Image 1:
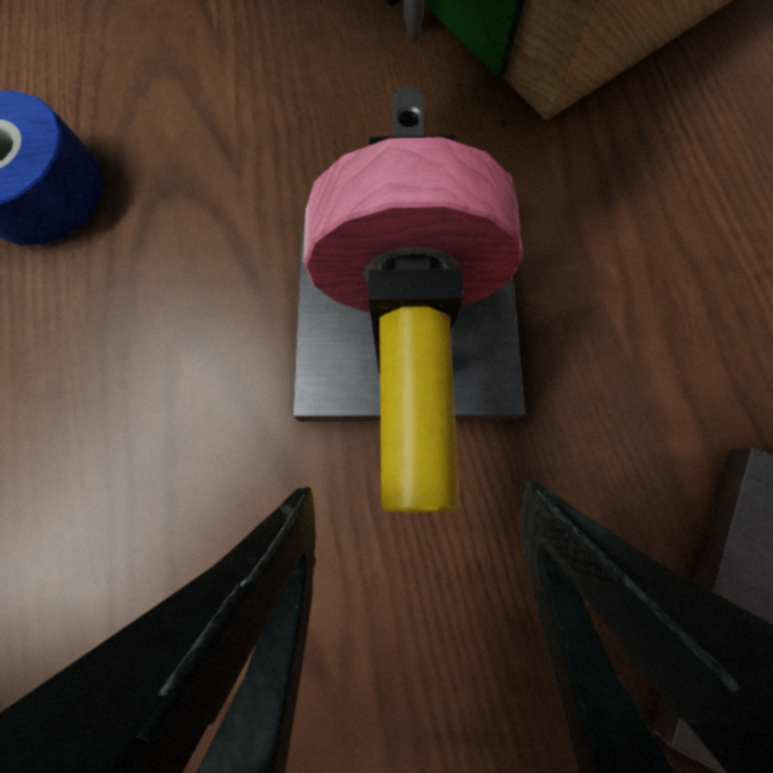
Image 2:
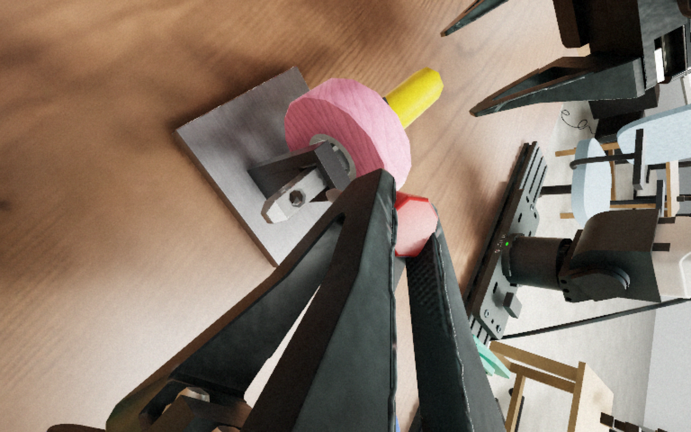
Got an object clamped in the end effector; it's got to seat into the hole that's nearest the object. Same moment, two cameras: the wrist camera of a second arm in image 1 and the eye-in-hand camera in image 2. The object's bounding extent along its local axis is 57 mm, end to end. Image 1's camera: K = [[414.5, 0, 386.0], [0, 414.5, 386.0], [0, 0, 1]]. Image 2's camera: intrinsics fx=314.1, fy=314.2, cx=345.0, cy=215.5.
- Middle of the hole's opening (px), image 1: [408, 116]
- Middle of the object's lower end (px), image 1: [413, 41]
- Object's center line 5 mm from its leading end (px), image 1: [413, 20]
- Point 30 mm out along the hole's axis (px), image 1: [412, 24]
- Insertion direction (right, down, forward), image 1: [0.02, 0.24, 0.97]
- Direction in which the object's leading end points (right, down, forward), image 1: [0.04, 0.53, 0.85]
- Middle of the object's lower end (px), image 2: [328, 193]
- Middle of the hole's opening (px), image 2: [297, 197]
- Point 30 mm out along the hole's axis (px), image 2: [336, 193]
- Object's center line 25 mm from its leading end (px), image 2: [355, 204]
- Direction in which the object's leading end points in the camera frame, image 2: [-0.41, -0.21, 0.89]
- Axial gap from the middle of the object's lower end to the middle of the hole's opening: 25.4 mm
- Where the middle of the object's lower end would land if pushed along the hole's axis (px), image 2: [296, 196]
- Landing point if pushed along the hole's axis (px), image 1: [410, 116]
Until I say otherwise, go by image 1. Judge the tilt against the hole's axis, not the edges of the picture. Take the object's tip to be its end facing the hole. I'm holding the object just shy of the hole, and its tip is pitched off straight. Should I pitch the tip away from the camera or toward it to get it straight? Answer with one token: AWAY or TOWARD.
AWAY
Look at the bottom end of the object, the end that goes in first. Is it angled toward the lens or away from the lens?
toward
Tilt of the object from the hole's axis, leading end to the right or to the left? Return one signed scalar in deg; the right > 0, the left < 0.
+2
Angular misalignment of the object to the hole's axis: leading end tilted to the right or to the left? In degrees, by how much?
2° right
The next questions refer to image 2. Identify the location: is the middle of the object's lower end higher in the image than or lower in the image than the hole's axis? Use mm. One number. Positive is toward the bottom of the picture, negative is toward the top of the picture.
-0.4
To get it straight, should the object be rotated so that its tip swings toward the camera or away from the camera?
Toward the camera
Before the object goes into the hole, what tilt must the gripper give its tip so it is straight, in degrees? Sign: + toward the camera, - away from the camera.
+15°
